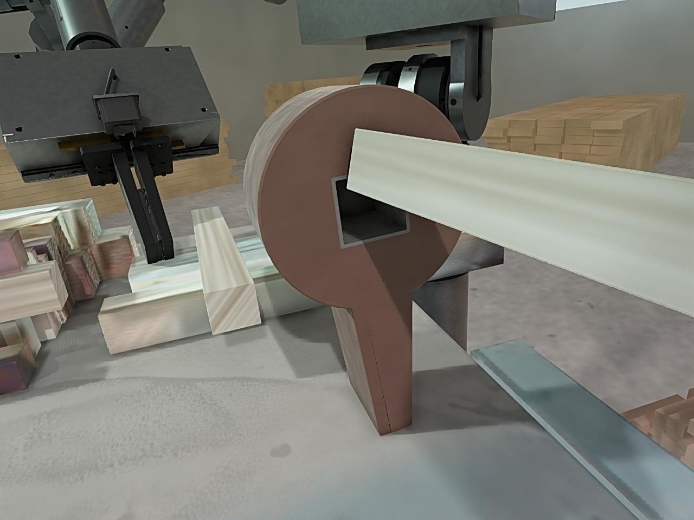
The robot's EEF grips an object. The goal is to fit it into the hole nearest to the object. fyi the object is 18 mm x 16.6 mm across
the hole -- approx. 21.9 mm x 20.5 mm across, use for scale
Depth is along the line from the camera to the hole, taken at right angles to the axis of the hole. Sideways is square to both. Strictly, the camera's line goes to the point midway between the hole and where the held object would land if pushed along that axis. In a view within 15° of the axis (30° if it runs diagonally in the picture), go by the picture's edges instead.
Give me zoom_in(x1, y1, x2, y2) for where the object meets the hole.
zoom_in(250, 0, 560, 310)
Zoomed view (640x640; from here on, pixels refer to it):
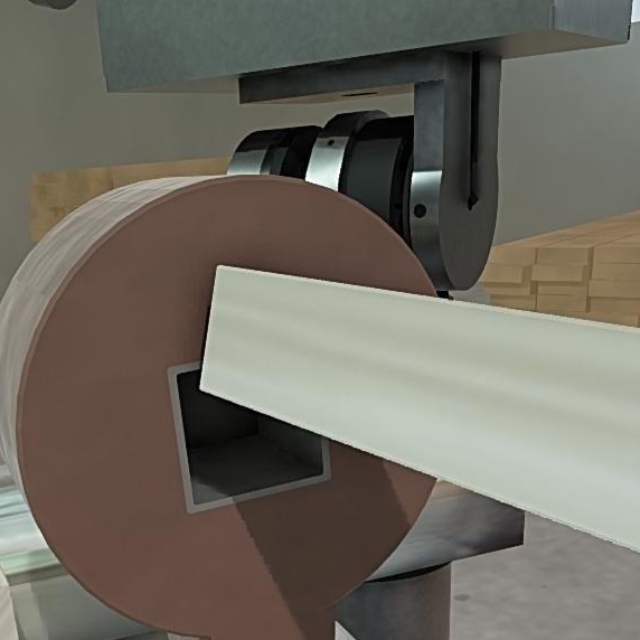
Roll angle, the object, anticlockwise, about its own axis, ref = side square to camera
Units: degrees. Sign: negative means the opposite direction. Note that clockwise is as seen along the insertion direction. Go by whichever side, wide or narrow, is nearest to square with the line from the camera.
6
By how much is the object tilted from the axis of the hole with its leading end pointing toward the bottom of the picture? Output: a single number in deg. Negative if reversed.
5
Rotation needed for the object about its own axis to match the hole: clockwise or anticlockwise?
anticlockwise
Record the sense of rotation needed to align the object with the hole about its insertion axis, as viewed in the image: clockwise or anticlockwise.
anticlockwise
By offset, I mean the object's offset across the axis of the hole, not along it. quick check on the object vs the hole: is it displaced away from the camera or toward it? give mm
toward the camera, 8.2 mm
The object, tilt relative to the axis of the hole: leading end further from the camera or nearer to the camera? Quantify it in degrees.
nearer, 11°
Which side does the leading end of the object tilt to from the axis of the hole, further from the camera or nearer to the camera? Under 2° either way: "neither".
nearer
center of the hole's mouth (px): (253, 426)
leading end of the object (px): (261, 334)
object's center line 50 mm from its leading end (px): (553, 406)
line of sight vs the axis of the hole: 26°
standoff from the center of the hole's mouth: 6.4 mm
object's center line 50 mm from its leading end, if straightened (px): (469, 410)
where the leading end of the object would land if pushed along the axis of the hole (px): (245, 328)
